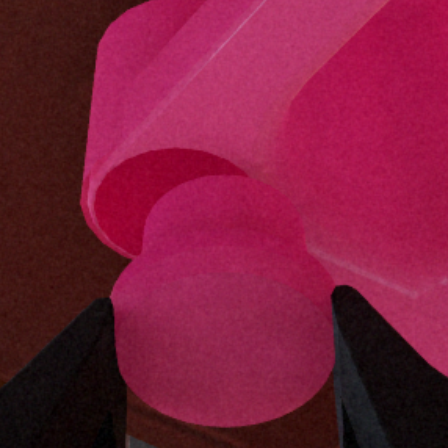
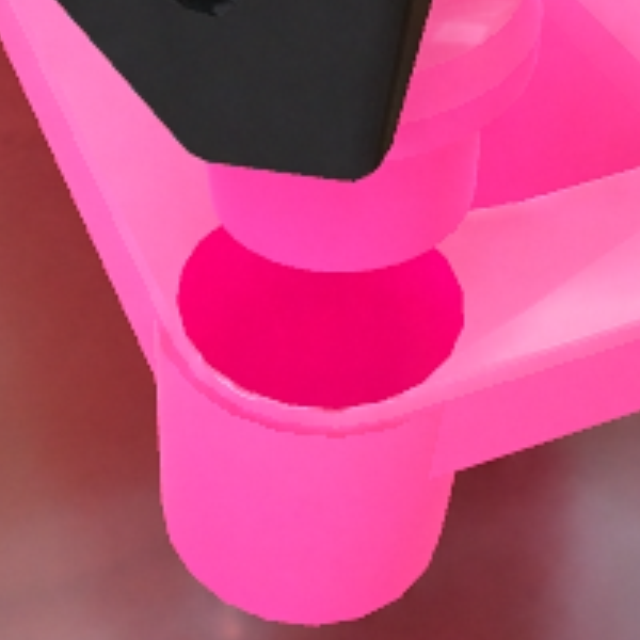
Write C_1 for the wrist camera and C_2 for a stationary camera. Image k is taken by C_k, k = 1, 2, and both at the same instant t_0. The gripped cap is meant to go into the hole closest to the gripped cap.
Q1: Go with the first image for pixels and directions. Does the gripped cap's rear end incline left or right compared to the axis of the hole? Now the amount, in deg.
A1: 0 deg
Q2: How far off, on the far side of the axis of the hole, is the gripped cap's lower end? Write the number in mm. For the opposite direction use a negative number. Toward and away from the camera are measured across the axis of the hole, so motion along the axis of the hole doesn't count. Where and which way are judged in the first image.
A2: -2.3
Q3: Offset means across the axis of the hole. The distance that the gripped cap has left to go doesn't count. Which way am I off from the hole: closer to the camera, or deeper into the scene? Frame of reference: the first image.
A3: Closer to the camera.
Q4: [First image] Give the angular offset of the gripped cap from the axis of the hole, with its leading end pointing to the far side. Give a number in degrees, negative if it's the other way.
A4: 5
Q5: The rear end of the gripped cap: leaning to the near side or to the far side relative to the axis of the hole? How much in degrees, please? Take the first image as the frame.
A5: near side, 5 deg
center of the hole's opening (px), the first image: [177, 208]
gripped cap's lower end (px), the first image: [224, 236]
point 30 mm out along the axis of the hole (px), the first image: [173, 394]
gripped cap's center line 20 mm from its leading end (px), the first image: [225, 352]
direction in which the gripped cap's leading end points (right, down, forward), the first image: [0.01, -0.49, 0.87]
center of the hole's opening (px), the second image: [319, 296]
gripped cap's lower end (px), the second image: [340, 180]
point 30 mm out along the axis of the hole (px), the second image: [345, 2]
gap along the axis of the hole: 7.2 mm
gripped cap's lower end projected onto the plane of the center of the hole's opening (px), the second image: [334, 240]
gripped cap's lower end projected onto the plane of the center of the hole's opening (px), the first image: [223, 197]
